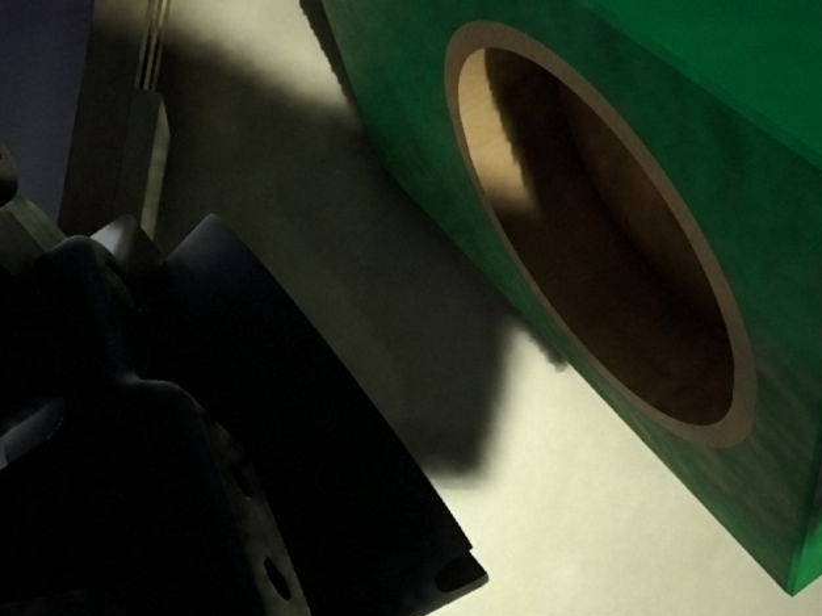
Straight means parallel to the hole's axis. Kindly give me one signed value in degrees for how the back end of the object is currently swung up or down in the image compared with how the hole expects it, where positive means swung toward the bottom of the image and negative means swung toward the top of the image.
+4°

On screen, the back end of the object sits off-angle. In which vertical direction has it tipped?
Down
